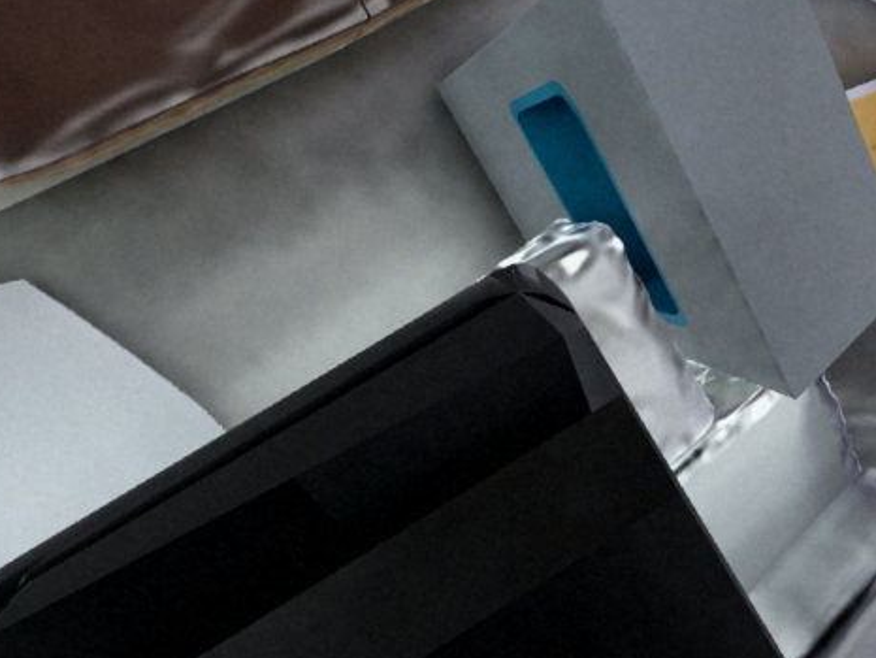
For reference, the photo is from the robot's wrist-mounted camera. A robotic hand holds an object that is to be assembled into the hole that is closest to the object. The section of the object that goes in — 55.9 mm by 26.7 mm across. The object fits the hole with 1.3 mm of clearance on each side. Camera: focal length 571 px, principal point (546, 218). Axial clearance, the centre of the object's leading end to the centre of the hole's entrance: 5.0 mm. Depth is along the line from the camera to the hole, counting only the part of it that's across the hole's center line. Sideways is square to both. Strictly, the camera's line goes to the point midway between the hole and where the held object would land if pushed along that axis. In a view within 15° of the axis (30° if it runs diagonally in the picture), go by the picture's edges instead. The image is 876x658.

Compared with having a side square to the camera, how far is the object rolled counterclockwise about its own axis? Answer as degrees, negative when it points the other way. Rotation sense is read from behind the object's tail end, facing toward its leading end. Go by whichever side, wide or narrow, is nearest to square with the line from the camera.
-30

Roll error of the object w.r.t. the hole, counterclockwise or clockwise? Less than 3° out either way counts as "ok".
ok

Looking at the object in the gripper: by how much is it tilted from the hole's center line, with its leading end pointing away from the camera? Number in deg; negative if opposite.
-2

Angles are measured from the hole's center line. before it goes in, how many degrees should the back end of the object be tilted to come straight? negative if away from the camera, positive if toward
+2°

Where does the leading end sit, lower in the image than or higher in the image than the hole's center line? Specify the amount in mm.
lower, 26 mm

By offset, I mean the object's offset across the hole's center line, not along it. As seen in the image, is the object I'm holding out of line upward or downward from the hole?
downward
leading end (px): (643, 311)
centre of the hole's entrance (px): (594, 211)
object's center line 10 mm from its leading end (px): (612, 337)
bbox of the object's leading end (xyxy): [575, 217, 717, 406]
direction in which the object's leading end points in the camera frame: [0.78, -0.55, 0.31]
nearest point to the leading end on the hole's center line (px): (579, 222)
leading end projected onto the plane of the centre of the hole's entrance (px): (658, 299)
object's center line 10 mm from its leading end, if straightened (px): (612, 337)
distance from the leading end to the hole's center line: 26 mm
